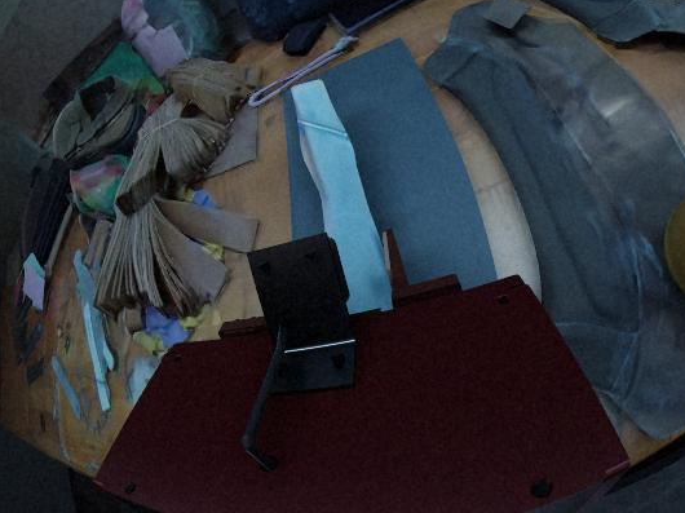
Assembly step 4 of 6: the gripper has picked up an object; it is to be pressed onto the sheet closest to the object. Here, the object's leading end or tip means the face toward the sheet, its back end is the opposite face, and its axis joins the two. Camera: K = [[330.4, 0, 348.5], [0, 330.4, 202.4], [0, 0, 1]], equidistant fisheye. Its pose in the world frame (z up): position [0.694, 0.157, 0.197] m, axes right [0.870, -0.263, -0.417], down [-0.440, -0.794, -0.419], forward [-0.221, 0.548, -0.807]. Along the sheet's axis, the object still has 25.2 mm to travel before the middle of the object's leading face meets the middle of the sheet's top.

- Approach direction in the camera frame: [0.42, 0.42, 0.81]
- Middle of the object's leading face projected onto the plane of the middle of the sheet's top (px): [364, 248]
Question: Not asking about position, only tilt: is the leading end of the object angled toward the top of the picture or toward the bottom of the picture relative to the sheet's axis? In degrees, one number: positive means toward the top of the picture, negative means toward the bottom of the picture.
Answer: 10
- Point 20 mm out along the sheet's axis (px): [358, 227]
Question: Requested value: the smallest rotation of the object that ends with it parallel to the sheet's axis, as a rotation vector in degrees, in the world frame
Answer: [-12, -7, 0]
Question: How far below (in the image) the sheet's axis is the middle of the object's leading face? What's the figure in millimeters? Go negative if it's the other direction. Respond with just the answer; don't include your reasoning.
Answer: 7
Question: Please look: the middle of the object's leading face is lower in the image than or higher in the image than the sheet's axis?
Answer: Lower
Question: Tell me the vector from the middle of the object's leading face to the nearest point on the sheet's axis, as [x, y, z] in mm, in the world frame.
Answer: [6.3, 5.2, 0.0]
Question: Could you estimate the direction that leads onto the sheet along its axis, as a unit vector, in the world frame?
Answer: [0.00, 0.00, -1.00]
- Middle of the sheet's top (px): [370, 237]
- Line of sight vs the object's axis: 19°
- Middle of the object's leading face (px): [348, 235]
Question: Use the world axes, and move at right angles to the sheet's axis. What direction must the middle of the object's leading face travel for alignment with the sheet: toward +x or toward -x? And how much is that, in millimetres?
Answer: +x, 6 mm
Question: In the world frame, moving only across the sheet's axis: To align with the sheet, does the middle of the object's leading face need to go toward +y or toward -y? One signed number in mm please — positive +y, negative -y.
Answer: 5
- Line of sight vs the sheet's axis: 29°
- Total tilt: 14°
